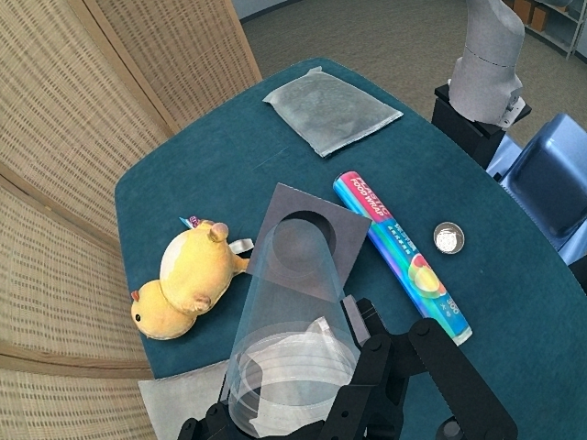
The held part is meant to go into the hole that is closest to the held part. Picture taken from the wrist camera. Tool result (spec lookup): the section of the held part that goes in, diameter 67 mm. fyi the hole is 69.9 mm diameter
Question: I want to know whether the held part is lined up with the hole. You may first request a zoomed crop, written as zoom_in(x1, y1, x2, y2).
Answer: zoom_in(90, 90, 440, 440)
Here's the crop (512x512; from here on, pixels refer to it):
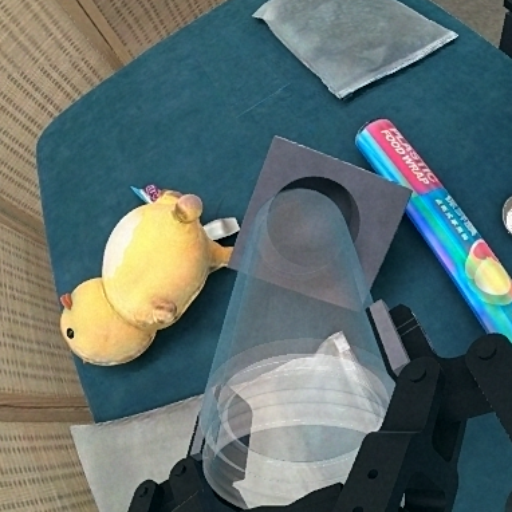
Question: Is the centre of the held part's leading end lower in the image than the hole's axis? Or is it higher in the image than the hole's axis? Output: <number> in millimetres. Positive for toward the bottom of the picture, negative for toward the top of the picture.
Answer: +3.5
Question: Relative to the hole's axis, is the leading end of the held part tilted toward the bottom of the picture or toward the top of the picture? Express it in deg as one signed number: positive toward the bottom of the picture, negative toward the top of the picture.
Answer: -7
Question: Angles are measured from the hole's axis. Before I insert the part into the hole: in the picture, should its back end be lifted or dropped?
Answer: Lifted
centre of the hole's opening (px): (313, 223)
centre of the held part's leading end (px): (299, 233)
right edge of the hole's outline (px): (360, 222)
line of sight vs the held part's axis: 22 deg
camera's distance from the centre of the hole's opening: 28.7 cm
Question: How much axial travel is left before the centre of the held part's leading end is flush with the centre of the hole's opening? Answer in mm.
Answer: Can't tell exactly when looking along the axis: probably 5 to 34 mm. A look from the side would settle it.
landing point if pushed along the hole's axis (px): (298, 227)
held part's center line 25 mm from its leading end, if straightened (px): (299, 242)
